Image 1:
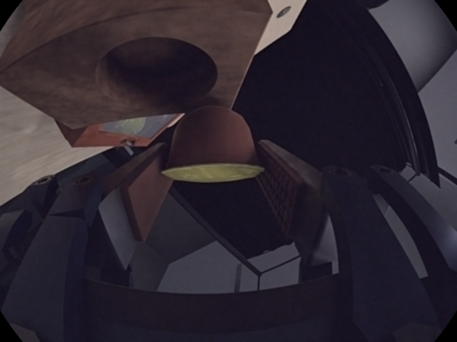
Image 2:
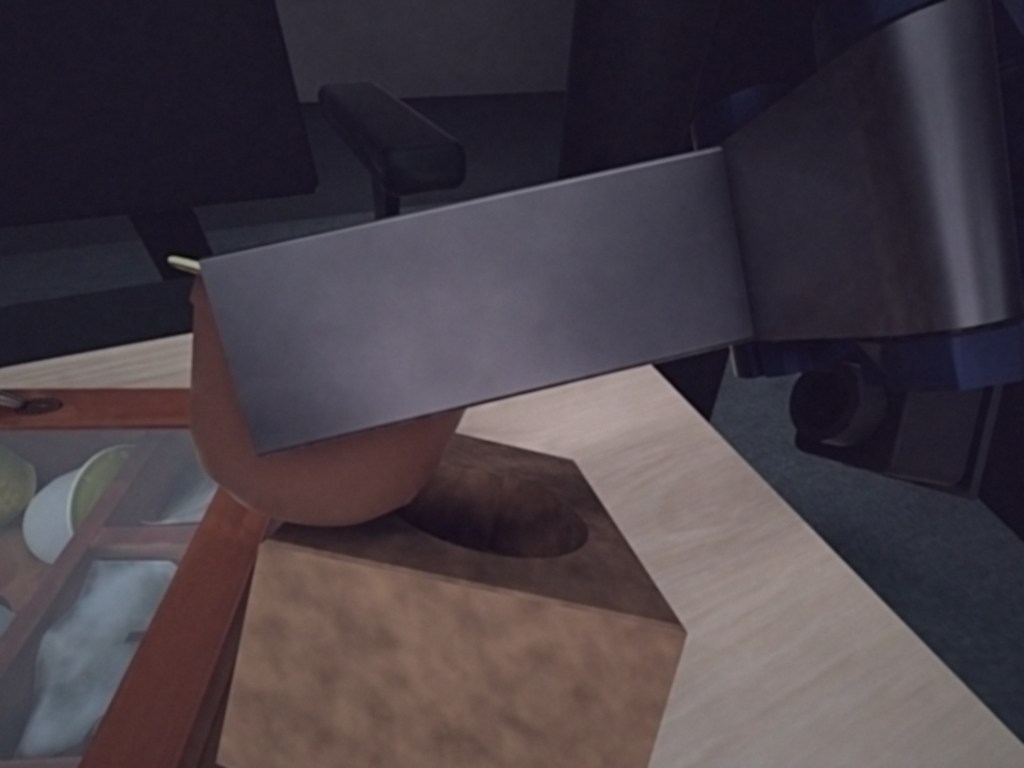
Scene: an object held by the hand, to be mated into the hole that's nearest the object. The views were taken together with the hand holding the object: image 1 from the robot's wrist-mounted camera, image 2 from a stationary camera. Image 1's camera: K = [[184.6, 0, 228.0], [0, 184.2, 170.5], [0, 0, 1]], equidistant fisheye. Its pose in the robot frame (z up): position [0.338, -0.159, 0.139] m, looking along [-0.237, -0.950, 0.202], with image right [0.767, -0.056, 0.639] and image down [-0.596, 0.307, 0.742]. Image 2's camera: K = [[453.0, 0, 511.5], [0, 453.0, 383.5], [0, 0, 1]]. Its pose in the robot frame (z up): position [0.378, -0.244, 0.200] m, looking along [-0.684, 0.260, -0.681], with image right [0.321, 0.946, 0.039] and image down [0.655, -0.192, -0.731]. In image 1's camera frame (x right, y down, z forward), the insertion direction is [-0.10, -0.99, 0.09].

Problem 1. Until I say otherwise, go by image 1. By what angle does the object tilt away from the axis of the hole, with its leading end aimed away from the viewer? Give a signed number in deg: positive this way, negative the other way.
2.7

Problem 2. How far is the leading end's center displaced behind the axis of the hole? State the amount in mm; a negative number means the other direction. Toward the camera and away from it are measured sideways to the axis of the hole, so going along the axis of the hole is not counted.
31.4

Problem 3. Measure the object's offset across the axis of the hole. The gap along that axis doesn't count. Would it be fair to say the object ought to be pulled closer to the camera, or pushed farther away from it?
pulled

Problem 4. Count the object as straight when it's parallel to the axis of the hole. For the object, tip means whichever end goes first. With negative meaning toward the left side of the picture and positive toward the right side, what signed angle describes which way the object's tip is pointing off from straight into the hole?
+3.7°

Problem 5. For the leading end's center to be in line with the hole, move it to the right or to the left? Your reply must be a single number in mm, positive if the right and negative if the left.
-25.5
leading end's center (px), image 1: (211, 113)
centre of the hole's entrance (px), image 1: (155, 81)
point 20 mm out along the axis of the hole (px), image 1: (153, 128)
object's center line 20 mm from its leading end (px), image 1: (212, 148)
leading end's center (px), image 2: (307, 503)
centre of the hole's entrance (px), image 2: (486, 503)
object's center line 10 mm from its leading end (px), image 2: (322, 449)
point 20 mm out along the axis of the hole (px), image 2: (506, 420)
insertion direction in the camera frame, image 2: [-0.24, 0.97, 0.09]
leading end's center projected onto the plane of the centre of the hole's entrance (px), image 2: (305, 514)
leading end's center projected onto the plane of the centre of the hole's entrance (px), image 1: (211, 110)

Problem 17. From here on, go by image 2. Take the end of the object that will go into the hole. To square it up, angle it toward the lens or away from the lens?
Away from the lens

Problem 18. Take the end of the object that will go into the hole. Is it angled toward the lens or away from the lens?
Toward the lens

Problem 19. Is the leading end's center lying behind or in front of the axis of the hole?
in front
